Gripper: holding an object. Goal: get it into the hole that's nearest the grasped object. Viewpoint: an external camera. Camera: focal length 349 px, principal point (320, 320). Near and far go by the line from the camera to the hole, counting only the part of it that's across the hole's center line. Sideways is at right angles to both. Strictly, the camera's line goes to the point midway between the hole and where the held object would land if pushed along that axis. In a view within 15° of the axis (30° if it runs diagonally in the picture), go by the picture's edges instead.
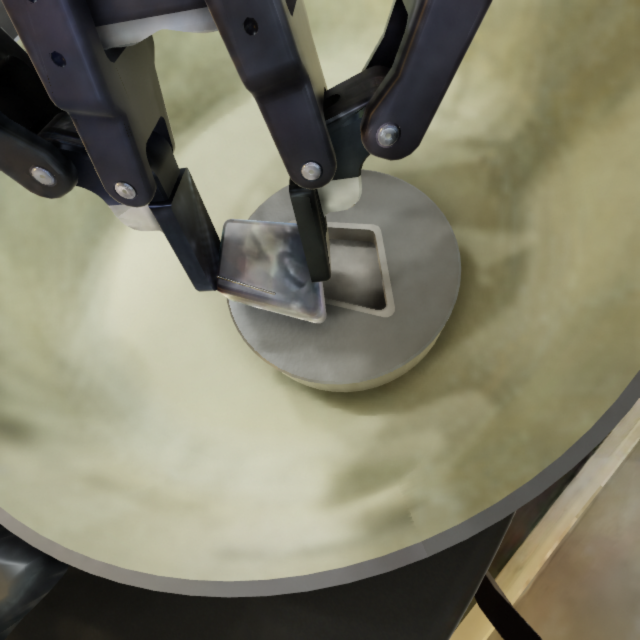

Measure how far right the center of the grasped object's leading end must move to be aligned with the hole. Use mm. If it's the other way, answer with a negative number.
23.1

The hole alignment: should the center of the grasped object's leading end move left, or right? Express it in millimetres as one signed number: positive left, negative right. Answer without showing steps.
-23.1

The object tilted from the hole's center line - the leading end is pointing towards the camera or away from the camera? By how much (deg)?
4° away

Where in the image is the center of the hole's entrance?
(336, 265)

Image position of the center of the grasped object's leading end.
(279, 278)

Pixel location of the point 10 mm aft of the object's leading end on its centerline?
(272, 268)

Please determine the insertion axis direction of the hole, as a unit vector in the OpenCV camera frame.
[0.17, 0.31, 0.94]

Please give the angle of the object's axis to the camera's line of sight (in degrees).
26

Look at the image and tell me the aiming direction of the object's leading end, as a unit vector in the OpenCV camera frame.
[0.16, 0.24, 0.96]

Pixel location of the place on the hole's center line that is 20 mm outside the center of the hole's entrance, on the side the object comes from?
(329, 239)

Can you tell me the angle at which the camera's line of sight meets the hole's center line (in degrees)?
28

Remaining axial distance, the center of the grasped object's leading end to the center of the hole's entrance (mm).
4.9 mm

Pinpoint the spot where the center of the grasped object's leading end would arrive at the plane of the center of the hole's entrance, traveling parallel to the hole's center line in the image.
(283, 283)
